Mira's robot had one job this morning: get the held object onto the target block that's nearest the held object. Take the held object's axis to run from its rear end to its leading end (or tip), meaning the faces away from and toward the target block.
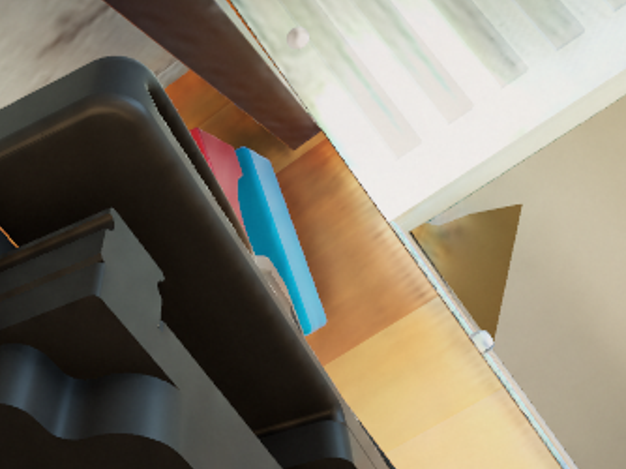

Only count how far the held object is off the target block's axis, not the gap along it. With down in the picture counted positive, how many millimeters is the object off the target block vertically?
2 mm
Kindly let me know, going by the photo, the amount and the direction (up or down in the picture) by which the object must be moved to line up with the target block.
Up, 2 mm
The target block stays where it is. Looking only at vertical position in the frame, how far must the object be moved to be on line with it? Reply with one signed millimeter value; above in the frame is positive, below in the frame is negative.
+2 mm
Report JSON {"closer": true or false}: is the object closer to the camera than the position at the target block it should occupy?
{"closer": false}
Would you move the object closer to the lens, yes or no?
Yes
